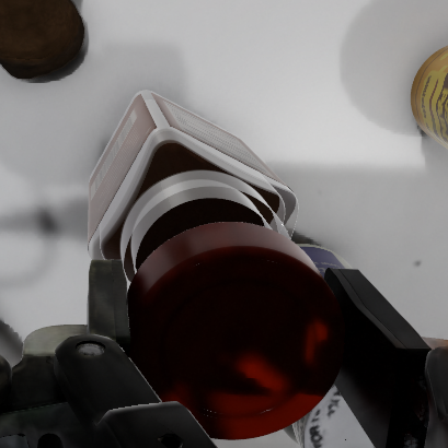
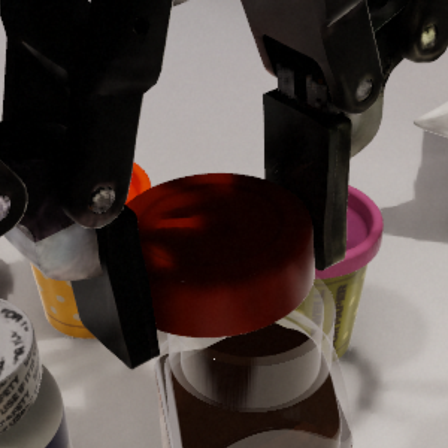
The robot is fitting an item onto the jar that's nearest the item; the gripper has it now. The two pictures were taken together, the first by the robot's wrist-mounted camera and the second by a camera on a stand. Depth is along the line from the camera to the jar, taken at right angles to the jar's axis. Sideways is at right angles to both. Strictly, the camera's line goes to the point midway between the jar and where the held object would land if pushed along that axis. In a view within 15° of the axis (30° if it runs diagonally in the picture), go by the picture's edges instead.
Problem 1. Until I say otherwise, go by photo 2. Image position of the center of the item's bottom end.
[216, 275]

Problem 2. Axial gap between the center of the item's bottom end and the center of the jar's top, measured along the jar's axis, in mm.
4.7 mm

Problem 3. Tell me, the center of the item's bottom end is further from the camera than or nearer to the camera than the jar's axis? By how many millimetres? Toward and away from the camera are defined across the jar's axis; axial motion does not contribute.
further, 5.0 mm

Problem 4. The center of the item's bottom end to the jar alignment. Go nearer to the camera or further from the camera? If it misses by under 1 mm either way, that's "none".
nearer

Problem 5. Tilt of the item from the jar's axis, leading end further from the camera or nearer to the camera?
nearer

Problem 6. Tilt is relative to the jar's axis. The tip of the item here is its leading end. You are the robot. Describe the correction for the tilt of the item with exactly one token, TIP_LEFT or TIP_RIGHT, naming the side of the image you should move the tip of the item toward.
TIP_LEFT

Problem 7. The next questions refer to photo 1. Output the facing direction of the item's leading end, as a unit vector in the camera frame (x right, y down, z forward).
[0.01, -0.26, 0.96]

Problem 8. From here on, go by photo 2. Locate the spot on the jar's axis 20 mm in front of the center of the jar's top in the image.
[251, 232]

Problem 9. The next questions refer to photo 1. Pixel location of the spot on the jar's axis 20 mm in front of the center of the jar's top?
[224, 307]

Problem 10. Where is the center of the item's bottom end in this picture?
[224, 315]

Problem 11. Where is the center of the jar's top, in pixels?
[209, 269]

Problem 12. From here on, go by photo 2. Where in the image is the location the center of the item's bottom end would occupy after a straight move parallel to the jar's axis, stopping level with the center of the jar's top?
[216, 291]

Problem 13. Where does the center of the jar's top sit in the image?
[251, 305]

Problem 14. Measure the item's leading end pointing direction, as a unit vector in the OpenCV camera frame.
[0.02, 0.75, 0.66]

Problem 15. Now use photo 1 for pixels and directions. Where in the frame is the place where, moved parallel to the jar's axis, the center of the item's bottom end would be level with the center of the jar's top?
[220, 306]

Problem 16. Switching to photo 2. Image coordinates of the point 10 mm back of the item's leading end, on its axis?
[212, 237]

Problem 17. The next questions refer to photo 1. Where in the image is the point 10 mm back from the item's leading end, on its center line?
[233, 339]
